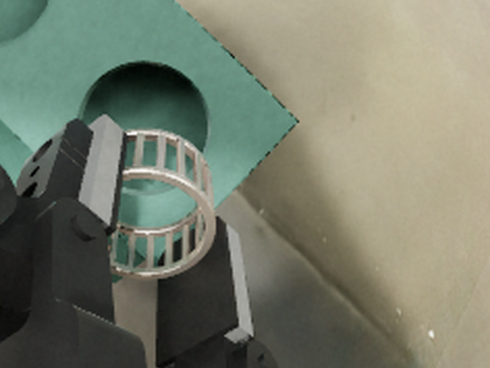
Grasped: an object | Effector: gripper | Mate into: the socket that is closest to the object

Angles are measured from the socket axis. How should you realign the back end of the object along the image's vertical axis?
Tilt it up
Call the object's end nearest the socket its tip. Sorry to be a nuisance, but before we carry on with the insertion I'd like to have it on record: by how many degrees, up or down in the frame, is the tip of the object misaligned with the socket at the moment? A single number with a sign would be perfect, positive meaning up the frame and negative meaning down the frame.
+28.8°
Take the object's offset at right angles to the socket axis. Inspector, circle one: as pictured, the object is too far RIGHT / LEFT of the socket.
Right
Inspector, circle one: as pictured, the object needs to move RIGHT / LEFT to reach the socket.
Left
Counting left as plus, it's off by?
-1.3 mm
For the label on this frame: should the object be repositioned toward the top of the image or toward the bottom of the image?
Top
